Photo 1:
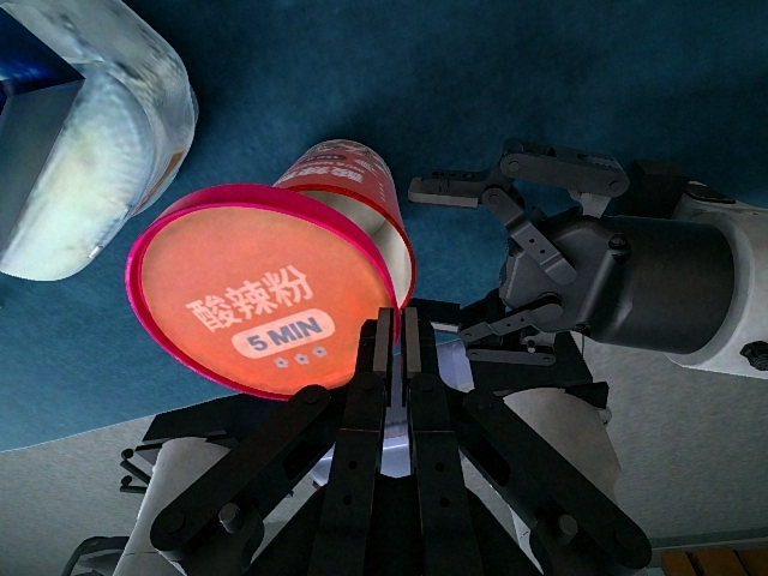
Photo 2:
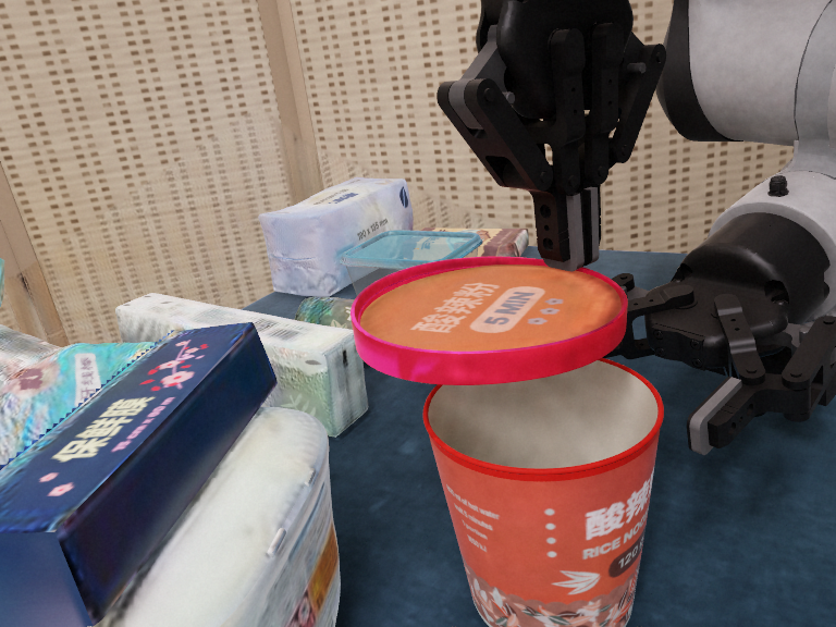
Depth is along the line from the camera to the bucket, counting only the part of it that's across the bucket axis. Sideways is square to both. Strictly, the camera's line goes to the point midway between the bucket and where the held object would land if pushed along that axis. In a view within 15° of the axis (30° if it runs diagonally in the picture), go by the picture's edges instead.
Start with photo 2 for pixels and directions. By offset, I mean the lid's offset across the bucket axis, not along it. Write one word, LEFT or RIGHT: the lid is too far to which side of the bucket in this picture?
LEFT
